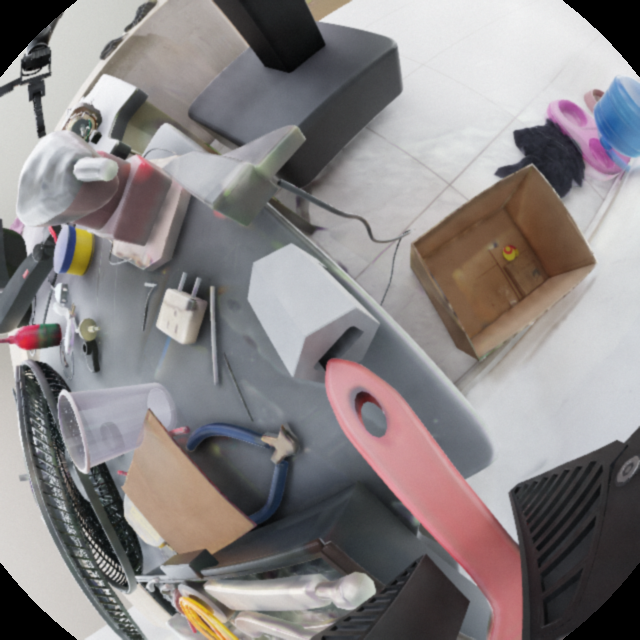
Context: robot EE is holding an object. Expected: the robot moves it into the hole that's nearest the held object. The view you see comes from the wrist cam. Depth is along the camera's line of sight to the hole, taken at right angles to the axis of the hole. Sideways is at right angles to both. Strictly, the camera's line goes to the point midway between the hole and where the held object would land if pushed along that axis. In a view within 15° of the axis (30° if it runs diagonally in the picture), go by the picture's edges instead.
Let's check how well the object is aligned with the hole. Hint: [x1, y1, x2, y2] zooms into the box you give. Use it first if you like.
[190, 310, 460, 580]
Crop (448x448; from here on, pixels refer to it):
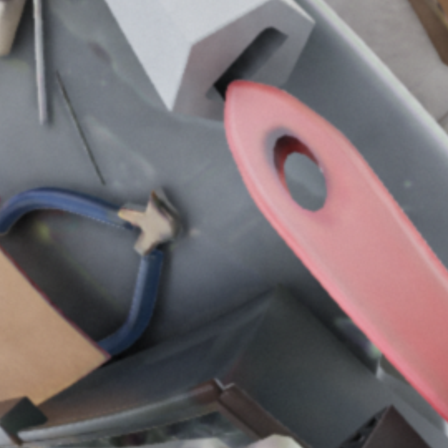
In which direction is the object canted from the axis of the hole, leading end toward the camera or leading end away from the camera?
away
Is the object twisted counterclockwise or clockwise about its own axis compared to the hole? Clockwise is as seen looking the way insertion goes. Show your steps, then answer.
Across its leading end, its midline runs from (227, 95) to (243, 83)
Matched to the hole, that would run from (229, 96) to (242, 81)
So it's rolled about 23° clockwise
Answer: clockwise
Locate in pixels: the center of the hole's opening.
(246, 66)
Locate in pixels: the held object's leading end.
(235, 89)
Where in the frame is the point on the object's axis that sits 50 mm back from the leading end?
(360, 245)
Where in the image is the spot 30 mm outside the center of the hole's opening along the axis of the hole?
(316, 154)
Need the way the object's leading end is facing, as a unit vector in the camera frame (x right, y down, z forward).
[-0.49, -0.56, 0.67]
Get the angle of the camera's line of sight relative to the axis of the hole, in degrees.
59 degrees
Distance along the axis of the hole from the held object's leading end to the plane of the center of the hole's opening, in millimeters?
3.2 mm
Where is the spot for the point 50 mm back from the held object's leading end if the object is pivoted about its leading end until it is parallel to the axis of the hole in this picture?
(357, 250)
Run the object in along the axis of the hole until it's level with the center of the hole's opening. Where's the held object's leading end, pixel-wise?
(229, 80)
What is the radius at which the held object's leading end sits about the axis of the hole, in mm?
5.6 mm
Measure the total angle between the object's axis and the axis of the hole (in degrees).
4 degrees
